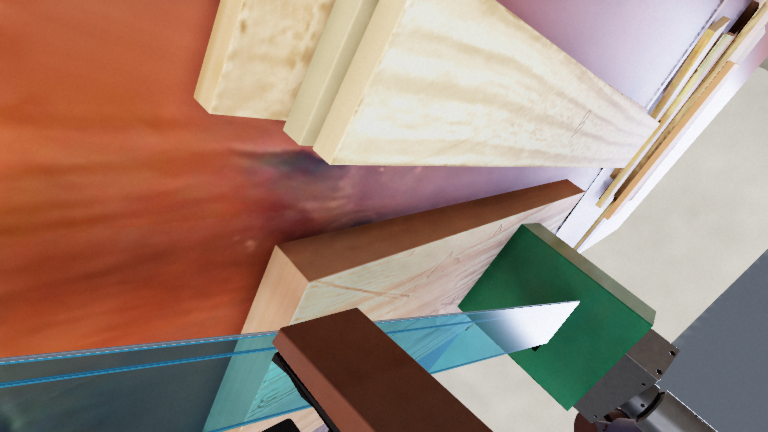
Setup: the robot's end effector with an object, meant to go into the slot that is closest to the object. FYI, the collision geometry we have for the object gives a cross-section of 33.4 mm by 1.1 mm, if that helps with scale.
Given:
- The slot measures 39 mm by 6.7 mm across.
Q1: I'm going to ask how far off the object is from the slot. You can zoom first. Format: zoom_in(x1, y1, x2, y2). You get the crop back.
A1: zoom_in(440, 210, 650, 420)
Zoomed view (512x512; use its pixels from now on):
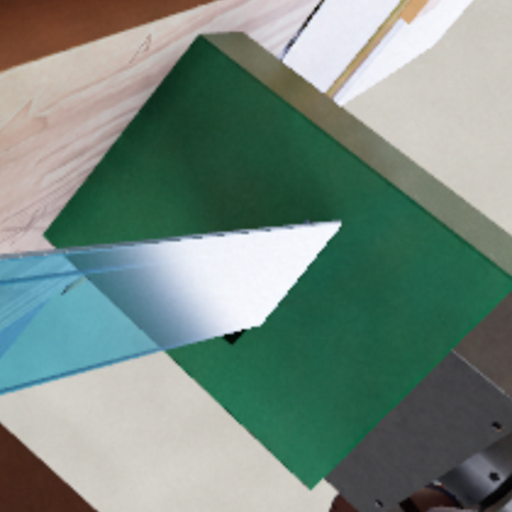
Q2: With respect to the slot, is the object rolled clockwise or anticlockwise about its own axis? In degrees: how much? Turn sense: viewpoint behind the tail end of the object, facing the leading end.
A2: Anticlockwise, 2.9°
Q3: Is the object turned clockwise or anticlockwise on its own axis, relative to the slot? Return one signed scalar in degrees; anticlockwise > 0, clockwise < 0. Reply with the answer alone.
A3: +2.9
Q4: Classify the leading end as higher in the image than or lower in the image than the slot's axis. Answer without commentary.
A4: Higher
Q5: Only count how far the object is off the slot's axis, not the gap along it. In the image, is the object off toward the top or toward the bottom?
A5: Top
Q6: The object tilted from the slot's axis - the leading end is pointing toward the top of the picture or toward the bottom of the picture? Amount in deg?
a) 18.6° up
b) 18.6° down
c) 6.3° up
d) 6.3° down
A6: d
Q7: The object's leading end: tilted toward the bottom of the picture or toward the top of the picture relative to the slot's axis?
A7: Down
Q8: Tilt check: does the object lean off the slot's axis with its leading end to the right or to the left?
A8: Right
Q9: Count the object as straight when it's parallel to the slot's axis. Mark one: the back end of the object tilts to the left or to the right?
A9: left
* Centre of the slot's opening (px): [268, 283]
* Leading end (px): [299, 273]
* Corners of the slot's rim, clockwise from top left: [307, 217], [330, 236], [231, 346], [210, 327]
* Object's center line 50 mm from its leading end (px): [217, 289]
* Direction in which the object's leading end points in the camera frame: [0.65, 0.11, 0.75]
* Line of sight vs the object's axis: 19.8°
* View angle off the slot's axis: 18.1°
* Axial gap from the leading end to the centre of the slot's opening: 2.5 mm
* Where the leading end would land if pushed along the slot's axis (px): [301, 271]
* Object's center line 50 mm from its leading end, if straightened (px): [248, 320]
